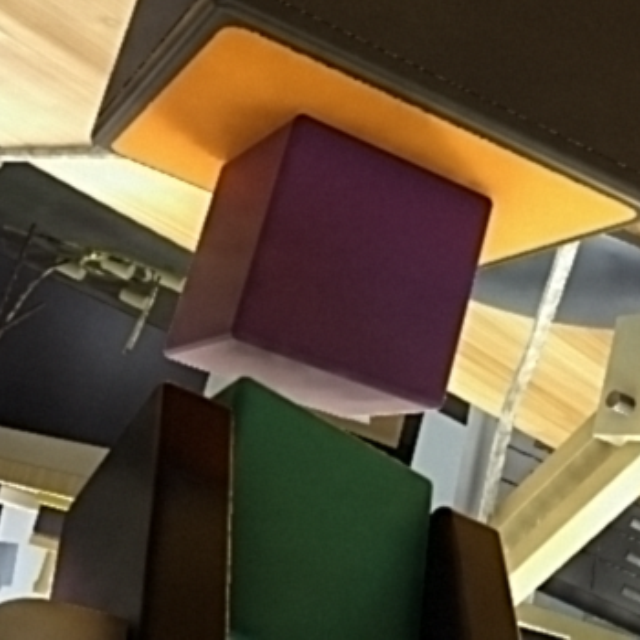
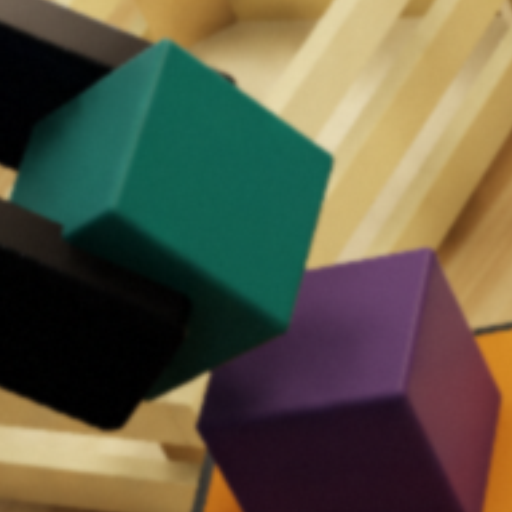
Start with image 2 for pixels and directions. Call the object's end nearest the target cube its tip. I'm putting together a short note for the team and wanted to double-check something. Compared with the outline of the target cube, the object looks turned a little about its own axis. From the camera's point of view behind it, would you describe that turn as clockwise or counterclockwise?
Clockwise
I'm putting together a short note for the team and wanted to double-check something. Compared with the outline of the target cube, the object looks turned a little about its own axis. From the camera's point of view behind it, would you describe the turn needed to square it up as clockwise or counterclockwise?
Counterclockwise
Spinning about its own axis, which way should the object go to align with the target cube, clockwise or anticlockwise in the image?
It should go anticlockwise.
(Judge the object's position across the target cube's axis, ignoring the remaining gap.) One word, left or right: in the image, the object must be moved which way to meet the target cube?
right
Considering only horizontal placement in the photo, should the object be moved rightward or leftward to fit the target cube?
It should be moved rightward.
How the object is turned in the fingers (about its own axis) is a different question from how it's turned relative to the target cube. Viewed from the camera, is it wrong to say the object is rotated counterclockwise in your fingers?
Yes
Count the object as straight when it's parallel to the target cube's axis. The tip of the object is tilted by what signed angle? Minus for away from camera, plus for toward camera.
+8°
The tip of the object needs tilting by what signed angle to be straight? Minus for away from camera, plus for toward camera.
-8°
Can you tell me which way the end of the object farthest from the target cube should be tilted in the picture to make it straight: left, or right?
Right
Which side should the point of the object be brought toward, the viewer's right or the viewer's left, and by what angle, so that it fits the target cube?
The viewer's left, 25°
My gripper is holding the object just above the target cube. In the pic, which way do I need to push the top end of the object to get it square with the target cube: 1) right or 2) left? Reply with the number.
1
